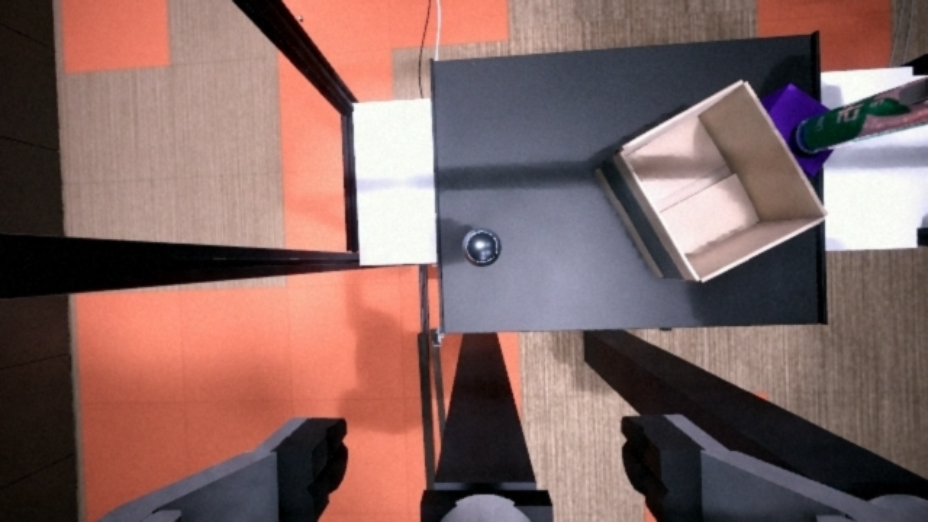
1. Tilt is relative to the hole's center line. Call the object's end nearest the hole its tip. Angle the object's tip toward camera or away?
away
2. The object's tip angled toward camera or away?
toward
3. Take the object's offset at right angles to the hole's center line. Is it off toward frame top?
Yes
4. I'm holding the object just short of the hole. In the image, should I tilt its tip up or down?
Down
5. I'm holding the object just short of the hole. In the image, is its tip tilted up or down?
Up
